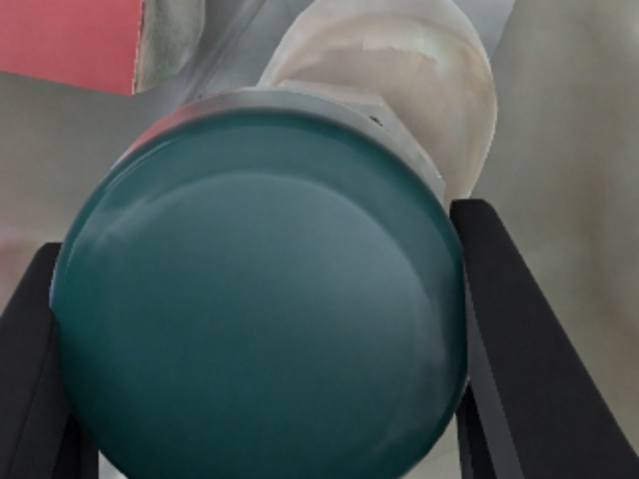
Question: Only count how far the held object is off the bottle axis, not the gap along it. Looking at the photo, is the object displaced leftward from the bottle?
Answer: Yes
